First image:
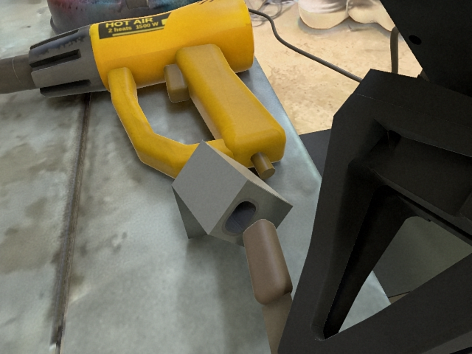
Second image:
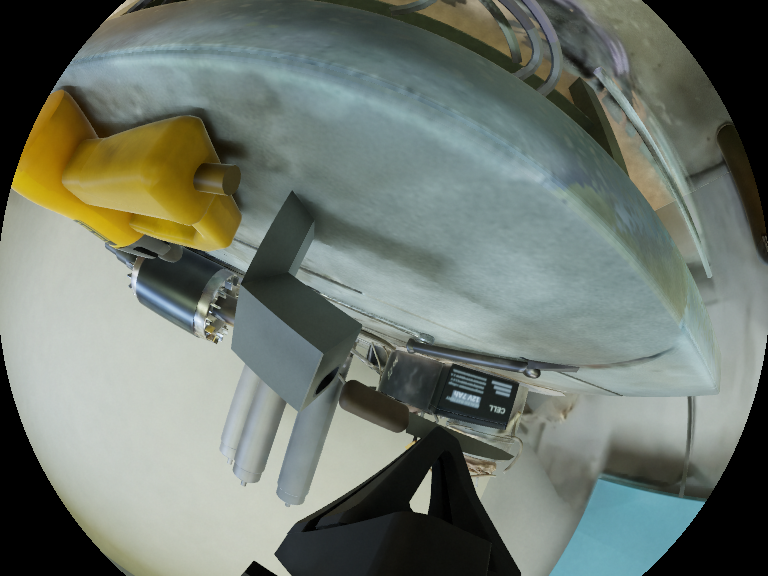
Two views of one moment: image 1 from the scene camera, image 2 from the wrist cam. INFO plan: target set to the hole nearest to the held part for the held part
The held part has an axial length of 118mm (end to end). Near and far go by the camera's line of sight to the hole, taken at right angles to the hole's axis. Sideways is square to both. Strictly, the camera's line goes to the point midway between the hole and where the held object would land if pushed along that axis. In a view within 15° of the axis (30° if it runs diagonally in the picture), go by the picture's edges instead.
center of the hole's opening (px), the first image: (240, 217)
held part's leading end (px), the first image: (257, 226)
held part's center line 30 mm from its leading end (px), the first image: (273, 292)
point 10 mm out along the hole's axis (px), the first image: (253, 230)
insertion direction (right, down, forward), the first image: [-0.50, -0.45, 0.74]
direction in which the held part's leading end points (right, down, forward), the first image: [-0.14, -0.65, 0.75]
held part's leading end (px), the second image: (342, 390)
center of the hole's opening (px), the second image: (327, 380)
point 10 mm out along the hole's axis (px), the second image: (345, 394)
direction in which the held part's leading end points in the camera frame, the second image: [-0.83, -0.53, -0.18]
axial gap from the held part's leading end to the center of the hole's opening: 8.4 mm
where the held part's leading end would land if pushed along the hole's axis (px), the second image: (326, 379)
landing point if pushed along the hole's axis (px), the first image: (246, 215)
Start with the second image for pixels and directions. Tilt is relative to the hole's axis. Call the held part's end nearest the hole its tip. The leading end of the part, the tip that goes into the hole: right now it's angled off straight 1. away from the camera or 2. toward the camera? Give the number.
2
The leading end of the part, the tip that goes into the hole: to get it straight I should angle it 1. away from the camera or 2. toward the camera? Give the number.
1
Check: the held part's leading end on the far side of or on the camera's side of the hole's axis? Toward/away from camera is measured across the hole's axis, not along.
camera's side
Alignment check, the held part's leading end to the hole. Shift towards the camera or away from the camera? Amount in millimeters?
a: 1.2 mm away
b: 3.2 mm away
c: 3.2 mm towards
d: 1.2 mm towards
b
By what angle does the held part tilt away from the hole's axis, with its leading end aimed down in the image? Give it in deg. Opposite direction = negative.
9
